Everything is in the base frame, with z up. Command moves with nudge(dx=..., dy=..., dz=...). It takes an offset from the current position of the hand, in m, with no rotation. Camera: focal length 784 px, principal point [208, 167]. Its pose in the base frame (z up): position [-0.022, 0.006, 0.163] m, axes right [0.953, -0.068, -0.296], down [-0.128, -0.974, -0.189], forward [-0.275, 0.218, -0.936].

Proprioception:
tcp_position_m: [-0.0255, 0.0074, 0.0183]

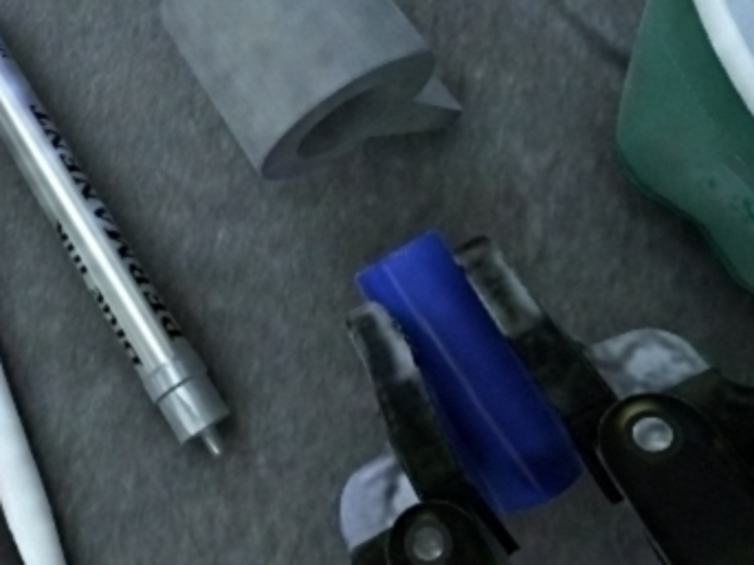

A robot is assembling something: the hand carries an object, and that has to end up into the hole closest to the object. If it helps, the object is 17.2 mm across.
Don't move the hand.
nudge(dx=0.0000, dy=0.0000, dz=0.0000)
